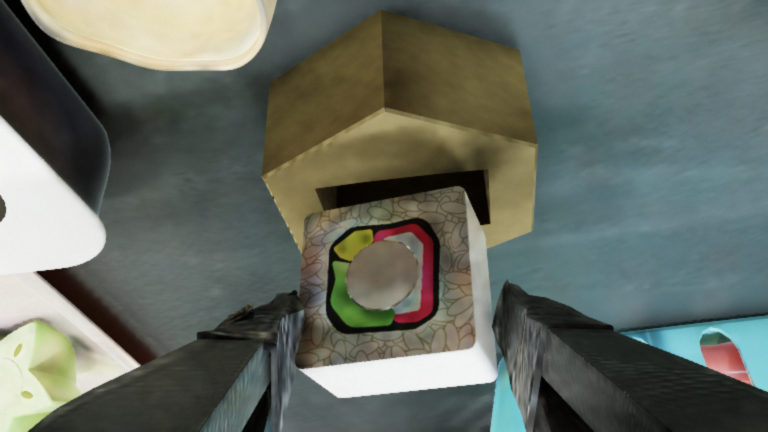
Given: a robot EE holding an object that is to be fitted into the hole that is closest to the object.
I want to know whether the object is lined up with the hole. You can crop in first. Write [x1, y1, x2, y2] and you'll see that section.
[160, 52, 540, 432]
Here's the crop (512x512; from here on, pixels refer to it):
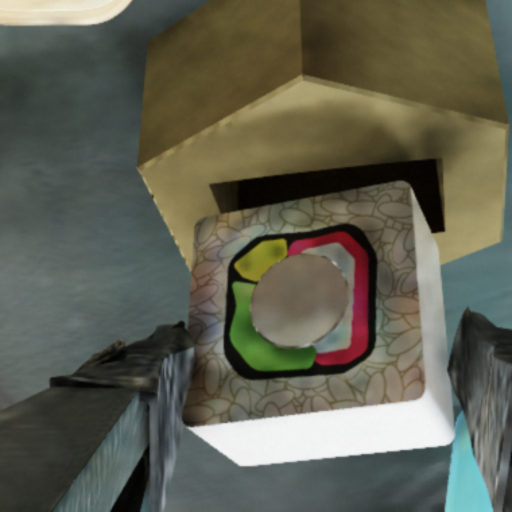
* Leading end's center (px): (318, 230)
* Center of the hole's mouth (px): (332, 209)
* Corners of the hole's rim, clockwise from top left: (208, 182), (442, 156), (445, 232), (237, 254)
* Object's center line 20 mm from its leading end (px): (320, 337)
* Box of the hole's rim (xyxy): [208, 156, 445, 254]
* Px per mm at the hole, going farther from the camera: 3.2
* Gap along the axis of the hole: 4.3 mm
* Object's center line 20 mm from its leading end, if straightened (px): (323, 335)
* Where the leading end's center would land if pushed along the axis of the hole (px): (317, 209)
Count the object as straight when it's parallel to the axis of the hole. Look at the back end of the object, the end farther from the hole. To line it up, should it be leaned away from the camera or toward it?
Toward it
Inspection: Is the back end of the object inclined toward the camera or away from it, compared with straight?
The back end is inclined 1.8° away from the camera.
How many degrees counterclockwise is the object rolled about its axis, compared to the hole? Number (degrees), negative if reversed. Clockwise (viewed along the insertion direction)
10.3
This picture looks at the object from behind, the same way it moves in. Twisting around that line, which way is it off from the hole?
Counterclockwise.
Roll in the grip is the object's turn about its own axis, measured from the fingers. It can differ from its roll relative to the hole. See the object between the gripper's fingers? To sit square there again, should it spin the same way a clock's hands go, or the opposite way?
It should spin the same way as a clock's hands, by 21.1°.
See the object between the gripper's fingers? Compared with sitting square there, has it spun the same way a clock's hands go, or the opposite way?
It has spun the opposite way to a clock's hands, by 21.1°.
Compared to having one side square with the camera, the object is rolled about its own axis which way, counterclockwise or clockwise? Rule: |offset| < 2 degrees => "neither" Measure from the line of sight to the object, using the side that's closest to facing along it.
Counterclockwise
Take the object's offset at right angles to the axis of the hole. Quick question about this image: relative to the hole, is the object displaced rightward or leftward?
It's displaced leftward.
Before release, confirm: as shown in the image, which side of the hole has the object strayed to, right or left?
Left
